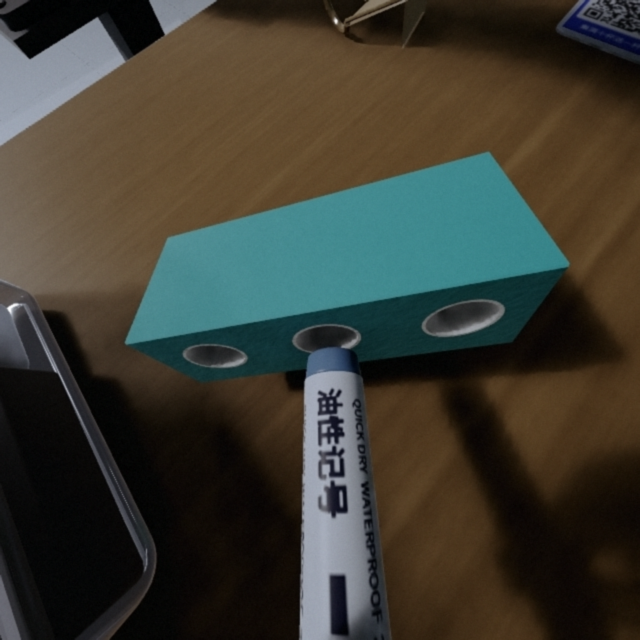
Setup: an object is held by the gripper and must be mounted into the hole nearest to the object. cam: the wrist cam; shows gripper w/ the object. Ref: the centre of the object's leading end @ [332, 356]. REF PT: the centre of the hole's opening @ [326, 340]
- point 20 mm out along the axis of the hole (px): [329, 406]
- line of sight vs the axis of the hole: 62.1°
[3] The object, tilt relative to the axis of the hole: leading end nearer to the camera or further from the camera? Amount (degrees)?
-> further, 0.5°
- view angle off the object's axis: 65.0°
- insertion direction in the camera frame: [-0.03, -0.84, 0.53]
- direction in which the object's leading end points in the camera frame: [-0.02, -0.84, 0.54]
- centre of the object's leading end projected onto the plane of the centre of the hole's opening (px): [331, 345]
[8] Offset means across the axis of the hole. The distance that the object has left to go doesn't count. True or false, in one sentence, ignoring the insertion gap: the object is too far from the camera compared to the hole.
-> True, it is too far from the camera.
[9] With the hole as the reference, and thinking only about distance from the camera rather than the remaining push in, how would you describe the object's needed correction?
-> Closer to the camera
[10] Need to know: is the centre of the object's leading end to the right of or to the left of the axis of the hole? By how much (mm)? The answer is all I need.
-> right, 1.6 mm
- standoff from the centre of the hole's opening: 3.7 mm
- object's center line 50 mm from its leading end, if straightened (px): [344, 571]
